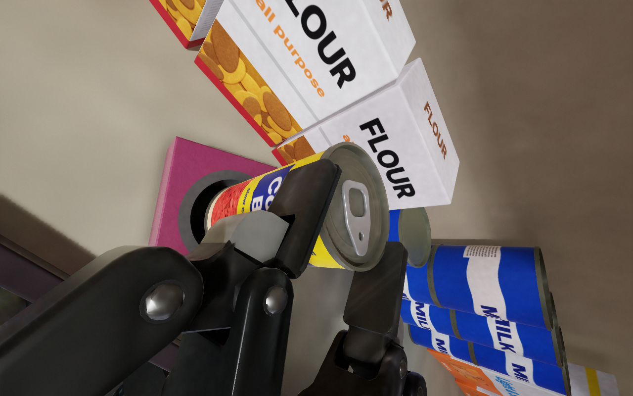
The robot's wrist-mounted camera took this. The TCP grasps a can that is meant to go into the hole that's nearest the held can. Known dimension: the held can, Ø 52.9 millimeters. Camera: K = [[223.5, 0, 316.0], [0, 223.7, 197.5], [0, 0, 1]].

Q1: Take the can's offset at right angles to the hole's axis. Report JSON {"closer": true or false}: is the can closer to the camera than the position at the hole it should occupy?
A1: {"closer": false}

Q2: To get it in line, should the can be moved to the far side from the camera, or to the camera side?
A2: To the camera side, 5.1 mm.

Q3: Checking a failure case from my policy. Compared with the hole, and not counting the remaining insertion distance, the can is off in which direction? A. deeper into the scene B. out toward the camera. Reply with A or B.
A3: A

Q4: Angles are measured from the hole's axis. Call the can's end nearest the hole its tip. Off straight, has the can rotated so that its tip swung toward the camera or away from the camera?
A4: Toward the camera

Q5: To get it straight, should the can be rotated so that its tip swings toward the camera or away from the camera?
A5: Away from the camera

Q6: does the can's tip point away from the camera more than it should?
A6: no

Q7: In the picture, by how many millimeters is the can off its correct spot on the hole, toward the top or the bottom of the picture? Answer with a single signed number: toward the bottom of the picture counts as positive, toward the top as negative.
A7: +3.7 mm

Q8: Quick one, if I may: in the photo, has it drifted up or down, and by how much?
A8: Down, 3.7 mm
